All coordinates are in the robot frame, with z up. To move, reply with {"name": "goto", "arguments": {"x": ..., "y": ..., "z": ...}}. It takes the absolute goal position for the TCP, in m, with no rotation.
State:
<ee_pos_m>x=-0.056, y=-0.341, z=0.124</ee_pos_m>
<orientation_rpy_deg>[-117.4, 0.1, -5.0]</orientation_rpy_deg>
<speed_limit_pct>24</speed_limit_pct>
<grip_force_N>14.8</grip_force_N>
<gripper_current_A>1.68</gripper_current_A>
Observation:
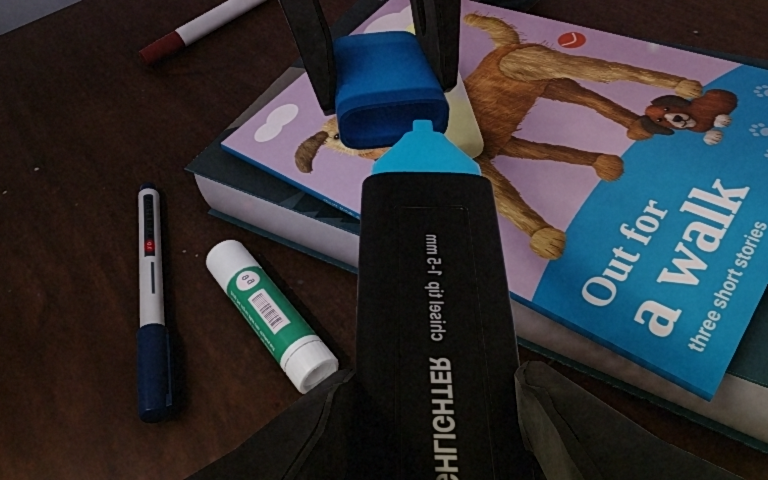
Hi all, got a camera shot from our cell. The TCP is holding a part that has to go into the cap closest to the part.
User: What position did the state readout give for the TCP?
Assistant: x=-0.056, y=-0.341, z=0.124
